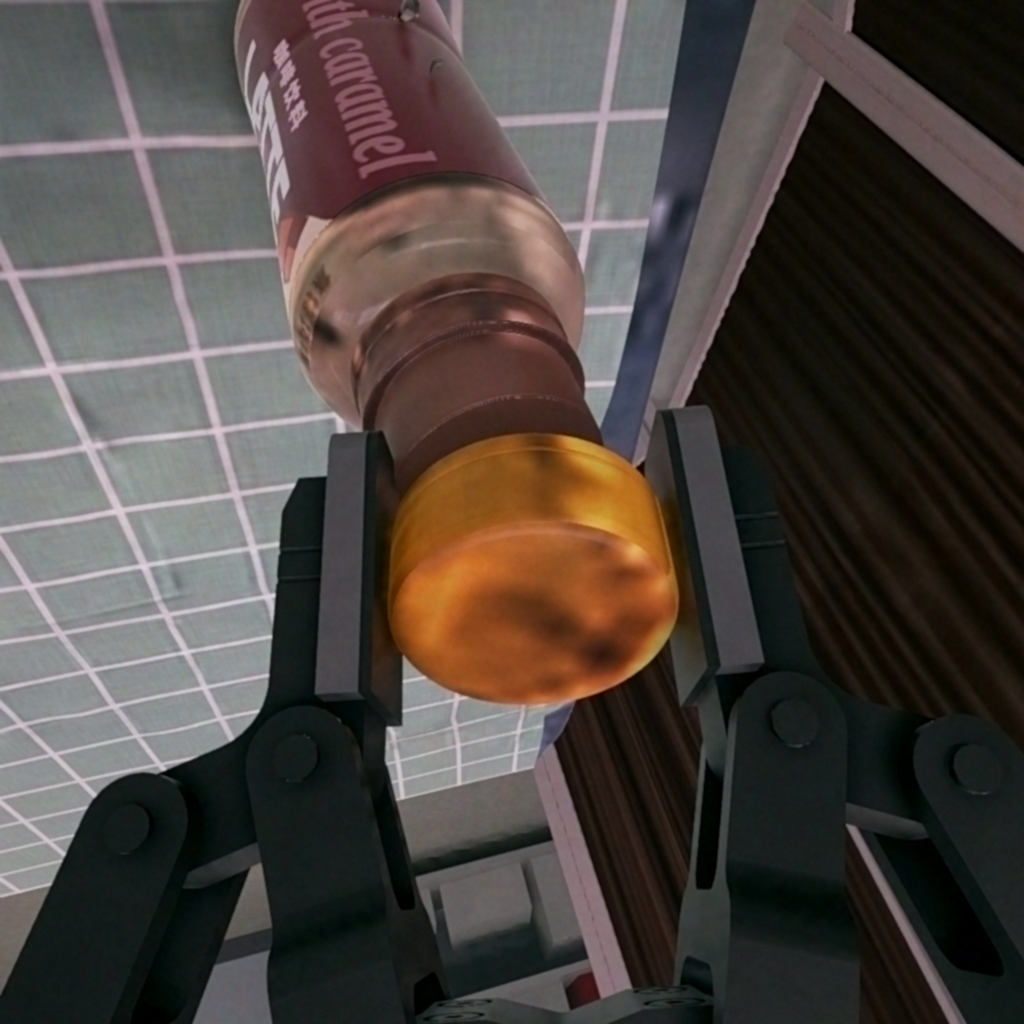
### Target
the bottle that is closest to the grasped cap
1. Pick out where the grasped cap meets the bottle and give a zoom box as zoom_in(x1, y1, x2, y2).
zoom_in(240, 320, 720, 800)
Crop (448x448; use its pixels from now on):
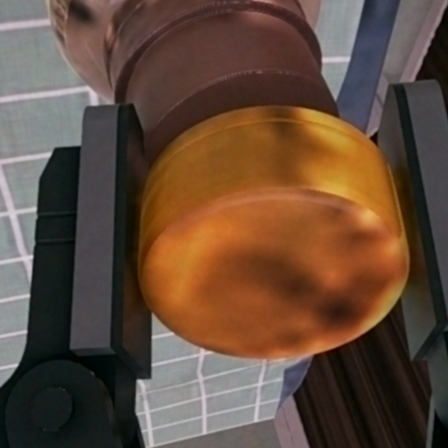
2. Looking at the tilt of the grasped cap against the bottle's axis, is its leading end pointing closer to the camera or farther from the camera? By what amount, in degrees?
12° farther
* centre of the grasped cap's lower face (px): (268, 205)
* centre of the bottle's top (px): (244, 149)
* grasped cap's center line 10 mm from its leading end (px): (272, 252)
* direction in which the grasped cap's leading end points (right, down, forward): [-0.04, -0.67, 0.74]
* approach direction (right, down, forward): [-0.27, -0.75, 0.60]
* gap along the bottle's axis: 12.7 mm
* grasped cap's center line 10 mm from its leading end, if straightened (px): (287, 256)
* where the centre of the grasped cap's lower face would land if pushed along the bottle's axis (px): (247, 147)
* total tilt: 16°
